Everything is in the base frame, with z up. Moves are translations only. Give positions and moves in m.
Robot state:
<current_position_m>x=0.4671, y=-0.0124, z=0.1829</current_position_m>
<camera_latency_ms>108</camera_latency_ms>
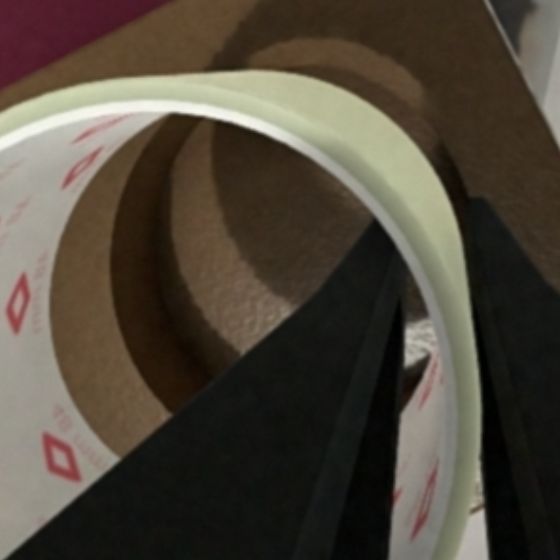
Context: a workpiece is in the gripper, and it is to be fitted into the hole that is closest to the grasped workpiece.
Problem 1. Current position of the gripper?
x=0.4671, y=-0.0124, z=0.1829

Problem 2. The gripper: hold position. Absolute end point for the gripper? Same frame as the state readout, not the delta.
x=0.4671, y=-0.0124, z=0.1829

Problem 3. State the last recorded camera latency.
108 ms
